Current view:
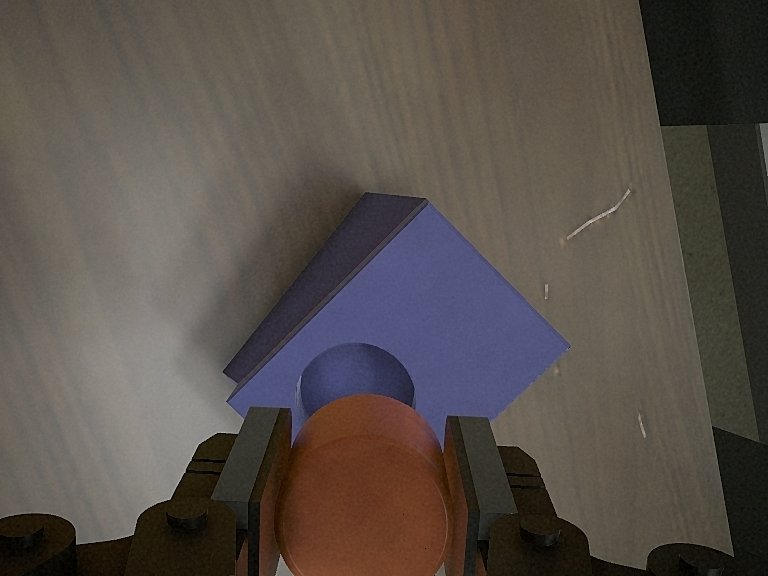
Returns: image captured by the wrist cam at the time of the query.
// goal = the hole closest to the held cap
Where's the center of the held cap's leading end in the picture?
[366, 469]

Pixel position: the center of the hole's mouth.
[355, 402]

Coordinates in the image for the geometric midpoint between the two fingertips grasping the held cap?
[366, 480]

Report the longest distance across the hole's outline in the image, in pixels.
122 px

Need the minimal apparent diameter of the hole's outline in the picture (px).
117 px

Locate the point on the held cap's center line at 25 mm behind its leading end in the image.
[363, 527]

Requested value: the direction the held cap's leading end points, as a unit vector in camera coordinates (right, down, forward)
[0.00, -0.15, 0.99]

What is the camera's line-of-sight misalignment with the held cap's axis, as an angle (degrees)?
20°

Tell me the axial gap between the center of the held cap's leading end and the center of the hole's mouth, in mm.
84.4 mm

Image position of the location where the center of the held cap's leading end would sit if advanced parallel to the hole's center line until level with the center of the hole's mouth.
[374, 364]

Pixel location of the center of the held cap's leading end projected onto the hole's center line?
[337, 525]

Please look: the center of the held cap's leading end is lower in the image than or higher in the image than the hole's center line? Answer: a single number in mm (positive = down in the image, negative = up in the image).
-10.4

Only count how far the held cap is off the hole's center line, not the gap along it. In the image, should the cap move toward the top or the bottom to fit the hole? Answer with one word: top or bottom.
bottom

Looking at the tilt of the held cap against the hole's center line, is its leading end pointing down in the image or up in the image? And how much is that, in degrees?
Up, 1°

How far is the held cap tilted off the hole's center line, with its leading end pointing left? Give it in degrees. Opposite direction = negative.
1

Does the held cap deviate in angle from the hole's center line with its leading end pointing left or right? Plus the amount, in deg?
Left, 1°
